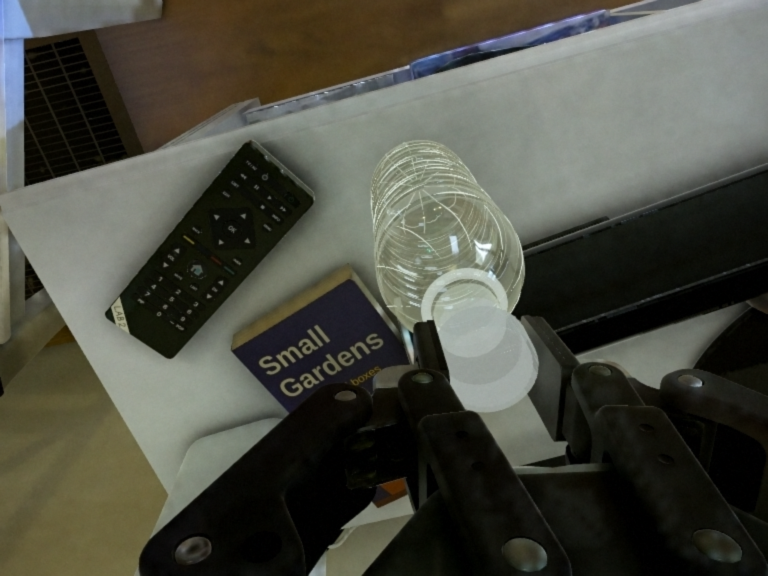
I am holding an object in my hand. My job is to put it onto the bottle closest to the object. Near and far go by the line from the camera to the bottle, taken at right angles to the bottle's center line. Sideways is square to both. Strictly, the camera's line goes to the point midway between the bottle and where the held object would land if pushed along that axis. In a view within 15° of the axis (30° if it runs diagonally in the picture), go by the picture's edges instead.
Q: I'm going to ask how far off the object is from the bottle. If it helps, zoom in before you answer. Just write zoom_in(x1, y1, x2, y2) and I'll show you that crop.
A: zoom_in(370, 240, 550, 420)
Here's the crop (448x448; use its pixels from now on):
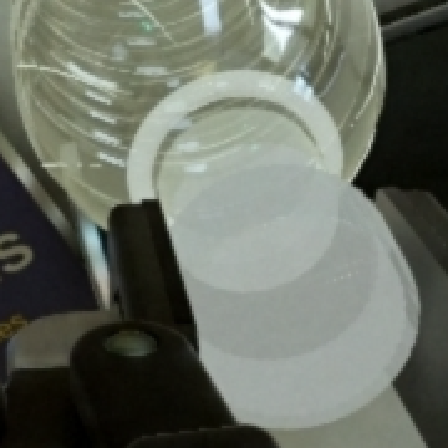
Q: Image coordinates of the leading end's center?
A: (274, 270)
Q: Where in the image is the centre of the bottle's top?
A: (253, 219)
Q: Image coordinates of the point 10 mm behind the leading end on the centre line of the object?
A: (290, 312)
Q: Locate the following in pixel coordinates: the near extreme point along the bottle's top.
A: (226, 148)
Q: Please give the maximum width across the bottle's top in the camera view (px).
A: 175
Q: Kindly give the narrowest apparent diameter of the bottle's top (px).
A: 147
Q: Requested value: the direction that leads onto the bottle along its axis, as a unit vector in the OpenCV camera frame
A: [-0.04, -0.43, 0.90]
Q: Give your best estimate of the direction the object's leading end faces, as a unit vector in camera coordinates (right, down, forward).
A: [-0.02, -0.38, 0.93]
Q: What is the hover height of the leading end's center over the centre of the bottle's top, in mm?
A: 20.8
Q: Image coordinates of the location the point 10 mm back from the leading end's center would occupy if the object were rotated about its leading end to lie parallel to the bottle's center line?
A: (291, 317)
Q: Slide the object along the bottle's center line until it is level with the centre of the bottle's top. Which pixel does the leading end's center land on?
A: (243, 189)
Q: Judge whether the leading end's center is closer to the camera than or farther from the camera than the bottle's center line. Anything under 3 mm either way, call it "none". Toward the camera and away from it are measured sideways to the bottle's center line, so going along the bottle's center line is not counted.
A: Closer
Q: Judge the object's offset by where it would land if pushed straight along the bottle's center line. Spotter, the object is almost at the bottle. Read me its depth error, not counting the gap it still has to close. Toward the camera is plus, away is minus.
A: +5.1 mm
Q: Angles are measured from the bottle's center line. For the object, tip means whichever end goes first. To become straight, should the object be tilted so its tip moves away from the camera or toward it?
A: It should be tilted so its tip moves toward the camera.
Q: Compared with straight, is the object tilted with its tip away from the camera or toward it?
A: It's tilted with its tip away from the camera.
